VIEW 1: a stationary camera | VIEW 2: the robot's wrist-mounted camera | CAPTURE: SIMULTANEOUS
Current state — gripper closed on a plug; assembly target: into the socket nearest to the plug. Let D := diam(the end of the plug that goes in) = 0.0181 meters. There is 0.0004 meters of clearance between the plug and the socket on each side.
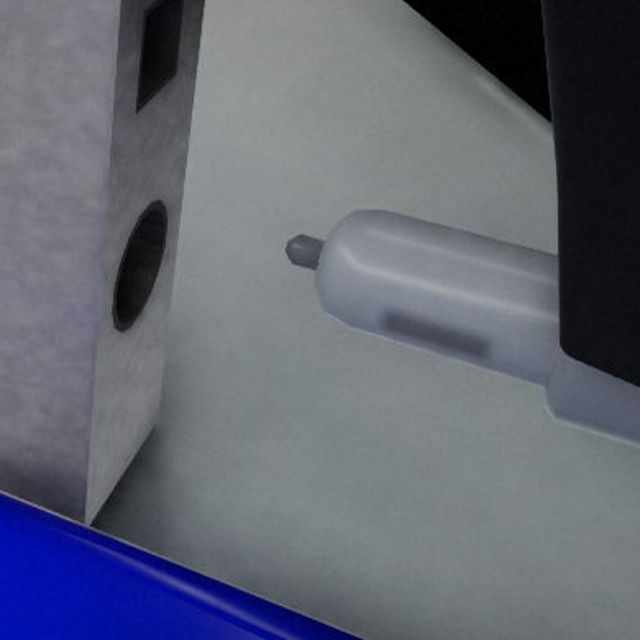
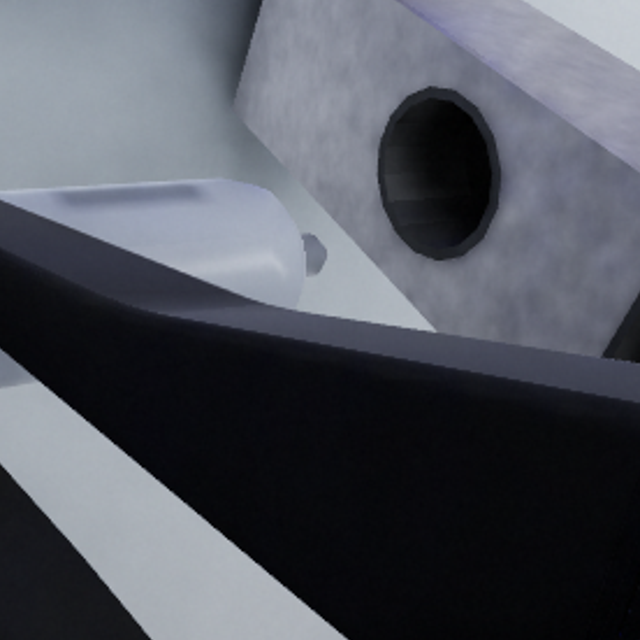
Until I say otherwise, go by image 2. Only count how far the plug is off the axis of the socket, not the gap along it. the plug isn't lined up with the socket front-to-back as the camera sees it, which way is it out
forward, toward the camera

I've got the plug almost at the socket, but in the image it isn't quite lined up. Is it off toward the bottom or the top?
bottom
